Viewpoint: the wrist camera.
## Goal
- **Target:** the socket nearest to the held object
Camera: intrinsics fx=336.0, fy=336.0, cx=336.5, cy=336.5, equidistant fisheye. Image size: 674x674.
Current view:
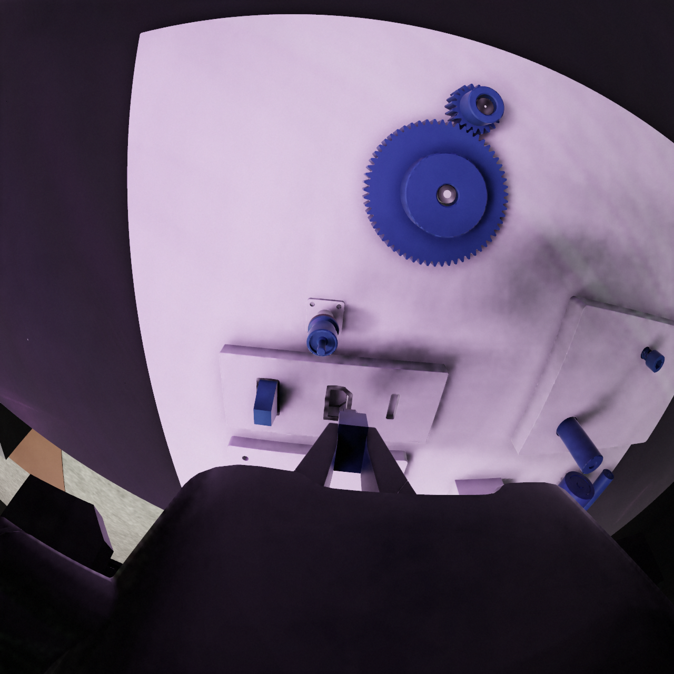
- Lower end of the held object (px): (349, 425)
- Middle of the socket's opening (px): (338, 404)
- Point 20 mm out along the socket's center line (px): (337, 430)
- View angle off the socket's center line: 39 deg
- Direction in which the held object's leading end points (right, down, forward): [0.02, -0.11, 0.99]
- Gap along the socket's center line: 1.87 cm
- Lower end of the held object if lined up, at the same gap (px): (337, 428)
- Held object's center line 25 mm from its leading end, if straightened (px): (350, 465)
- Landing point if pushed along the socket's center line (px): (348, 401)
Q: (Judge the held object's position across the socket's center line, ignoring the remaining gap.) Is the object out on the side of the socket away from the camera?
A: No
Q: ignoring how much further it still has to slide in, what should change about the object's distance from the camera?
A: make it farther
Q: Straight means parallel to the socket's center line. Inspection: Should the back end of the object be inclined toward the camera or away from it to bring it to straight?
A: The back end should be inclined 21° away from the camera.
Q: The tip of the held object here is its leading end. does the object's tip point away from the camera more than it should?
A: yes
